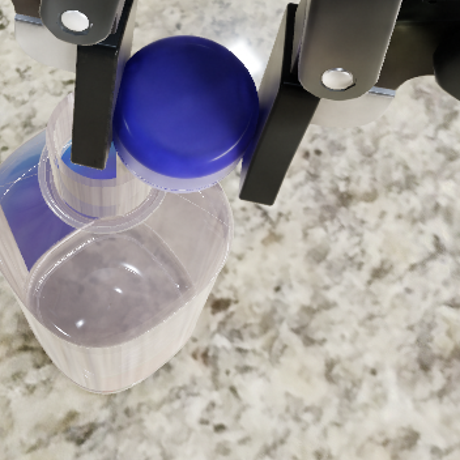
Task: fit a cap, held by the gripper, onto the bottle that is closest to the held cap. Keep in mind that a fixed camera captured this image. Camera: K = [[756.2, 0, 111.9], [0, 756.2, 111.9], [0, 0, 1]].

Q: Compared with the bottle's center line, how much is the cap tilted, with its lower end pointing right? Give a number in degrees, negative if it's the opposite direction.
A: 0.1
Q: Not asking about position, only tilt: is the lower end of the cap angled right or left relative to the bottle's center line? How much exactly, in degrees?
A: 0.1° right
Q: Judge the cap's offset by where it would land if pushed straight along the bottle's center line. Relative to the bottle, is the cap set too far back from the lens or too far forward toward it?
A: Too far back from the lens, 1.4 mm.
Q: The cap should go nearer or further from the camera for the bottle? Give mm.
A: Nearer, 1.4 mm.
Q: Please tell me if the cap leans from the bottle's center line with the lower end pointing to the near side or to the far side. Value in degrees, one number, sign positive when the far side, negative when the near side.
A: 12.6
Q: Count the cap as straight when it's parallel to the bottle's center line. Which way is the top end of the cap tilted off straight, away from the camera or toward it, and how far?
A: Toward the camera, 12.6 degrees
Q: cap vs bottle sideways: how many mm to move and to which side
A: 16.7 mm, left
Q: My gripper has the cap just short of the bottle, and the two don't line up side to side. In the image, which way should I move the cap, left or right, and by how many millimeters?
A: Left, 16.7 mm
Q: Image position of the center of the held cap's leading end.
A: (179, 124)
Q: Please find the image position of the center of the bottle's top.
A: (102, 134)
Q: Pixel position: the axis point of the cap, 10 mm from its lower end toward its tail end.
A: (182, 113)
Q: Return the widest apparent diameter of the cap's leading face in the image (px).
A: 139
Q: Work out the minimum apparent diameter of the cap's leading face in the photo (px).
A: 134
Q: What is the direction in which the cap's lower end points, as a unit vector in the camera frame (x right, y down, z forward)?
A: [0.03, 0.24, 0.97]
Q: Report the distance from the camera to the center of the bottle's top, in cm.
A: 16.7 cm
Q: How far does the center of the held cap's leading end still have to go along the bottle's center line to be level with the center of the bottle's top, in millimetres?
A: 4.2 mm
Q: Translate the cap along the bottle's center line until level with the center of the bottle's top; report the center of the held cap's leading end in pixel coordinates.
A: (178, 132)
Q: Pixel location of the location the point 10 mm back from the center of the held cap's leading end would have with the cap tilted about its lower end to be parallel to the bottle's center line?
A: (183, 103)
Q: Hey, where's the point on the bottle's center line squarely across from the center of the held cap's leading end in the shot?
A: (102, 125)
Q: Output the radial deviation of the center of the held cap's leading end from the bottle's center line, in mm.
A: 16.7
